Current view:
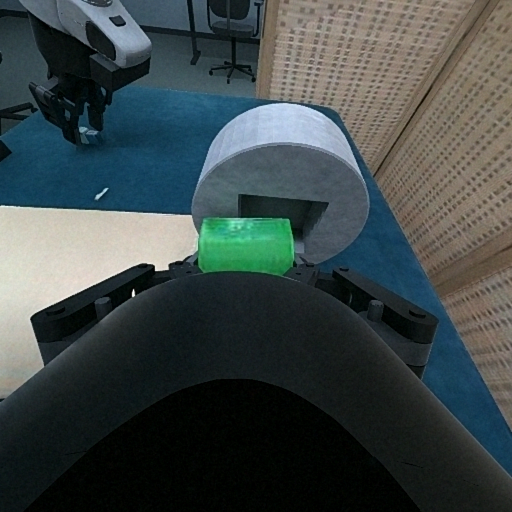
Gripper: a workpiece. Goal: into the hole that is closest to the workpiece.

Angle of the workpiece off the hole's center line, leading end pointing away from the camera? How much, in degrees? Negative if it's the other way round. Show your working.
If it were straight, the workpiece would be seen about 53° from end-on
It's seen about 43° from end-on
Its tail end leans 53 - 43 = 10° towards the camera, so its leading end points away from the camera
Answer: 10

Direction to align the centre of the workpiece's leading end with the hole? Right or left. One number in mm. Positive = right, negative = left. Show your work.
Leading end at [246, 247], hole at [276, 228]
Gap along the axis ≈ 10.4 mm
Pushed straight in, it lands at [247, 238]
Its miss has a component of 28.9 px left
Scale that way ≈ 1.2 px/mm
Offset = 28.9 / 1.2 = 24.1 mm
Answer: 24.1

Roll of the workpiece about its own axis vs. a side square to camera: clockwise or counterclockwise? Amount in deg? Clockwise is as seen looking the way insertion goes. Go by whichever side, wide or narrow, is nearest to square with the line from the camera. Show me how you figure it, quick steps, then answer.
Across its leading end, its midline runs from [209, 247] to [284, 247]
Square to the camera, that would run from [208, 246] to [284, 248]
So it's rolled about 1° counterclockwise
Answer: 1° counterclockwise

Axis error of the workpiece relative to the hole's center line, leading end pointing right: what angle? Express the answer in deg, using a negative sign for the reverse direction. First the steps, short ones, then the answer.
Leading end at [246, 247]
20 mm back along its center line: [246, 265]
If it were straight, that would be at [244, 268]
The difference has a component of 1.6 px right
At about 1.29 px/mm, that's 1.6 / 1.29 = 1.2 mm
Its tail end leans asin(1.2 / 20) = 3° that way, so its leading end points left
Answer: -3

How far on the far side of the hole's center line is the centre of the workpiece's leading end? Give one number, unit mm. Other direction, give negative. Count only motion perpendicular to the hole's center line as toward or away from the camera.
13.6

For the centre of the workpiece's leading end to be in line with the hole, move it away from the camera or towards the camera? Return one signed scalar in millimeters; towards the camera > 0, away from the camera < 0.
13.6
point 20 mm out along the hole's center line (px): [277, 248]
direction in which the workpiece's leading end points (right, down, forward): [-0.02, -0.72, 0.70]
